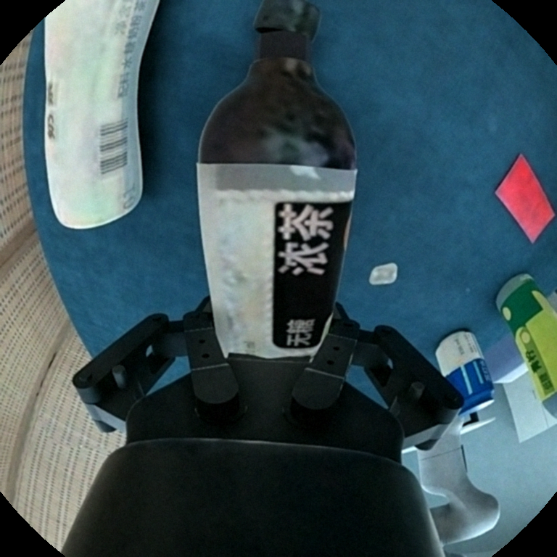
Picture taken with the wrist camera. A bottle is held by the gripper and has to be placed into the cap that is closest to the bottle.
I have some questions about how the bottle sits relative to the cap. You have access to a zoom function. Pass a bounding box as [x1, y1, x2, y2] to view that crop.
[150, 0, 410, 260]
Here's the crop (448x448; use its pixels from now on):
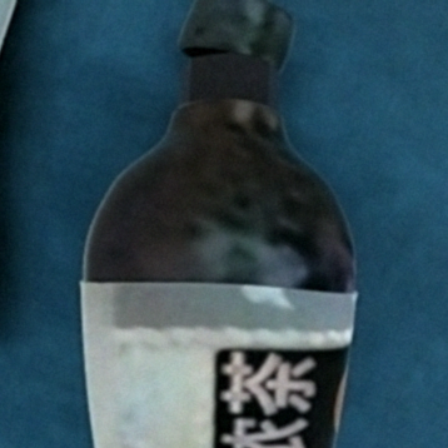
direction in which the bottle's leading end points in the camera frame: [0.04, -0.84, -0.53]
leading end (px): (230, 71)
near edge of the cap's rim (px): (231, 51)
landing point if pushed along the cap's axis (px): (237, 51)
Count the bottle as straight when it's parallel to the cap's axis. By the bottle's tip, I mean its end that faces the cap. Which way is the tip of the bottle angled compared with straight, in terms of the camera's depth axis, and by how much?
Away from the camera, 12.7°
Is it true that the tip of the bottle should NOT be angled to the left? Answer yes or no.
yes
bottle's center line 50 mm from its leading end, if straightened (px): (176, 250)
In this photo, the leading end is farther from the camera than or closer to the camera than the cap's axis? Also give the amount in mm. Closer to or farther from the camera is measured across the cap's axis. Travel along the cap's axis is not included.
closer, 14 mm
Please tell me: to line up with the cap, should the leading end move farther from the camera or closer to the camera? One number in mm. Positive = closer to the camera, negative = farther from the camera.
-14
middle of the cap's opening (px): (228, 60)
